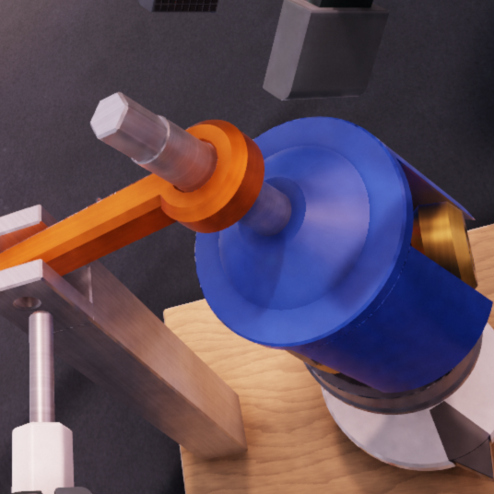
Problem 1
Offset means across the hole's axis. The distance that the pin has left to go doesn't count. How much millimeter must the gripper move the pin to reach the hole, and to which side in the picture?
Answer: 3.6 mm to the left

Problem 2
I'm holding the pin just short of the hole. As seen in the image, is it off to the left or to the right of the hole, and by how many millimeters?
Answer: To the right, 3.6 mm

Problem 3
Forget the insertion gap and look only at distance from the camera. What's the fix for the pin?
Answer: Move it away from the camera.

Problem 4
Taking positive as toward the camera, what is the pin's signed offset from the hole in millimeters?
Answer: +4.2 mm

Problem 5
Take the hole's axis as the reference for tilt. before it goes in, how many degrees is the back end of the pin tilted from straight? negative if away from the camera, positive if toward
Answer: -4°

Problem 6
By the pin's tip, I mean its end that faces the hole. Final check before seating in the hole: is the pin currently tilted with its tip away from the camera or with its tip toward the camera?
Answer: It is tilted with its tip 4° toward the camera.
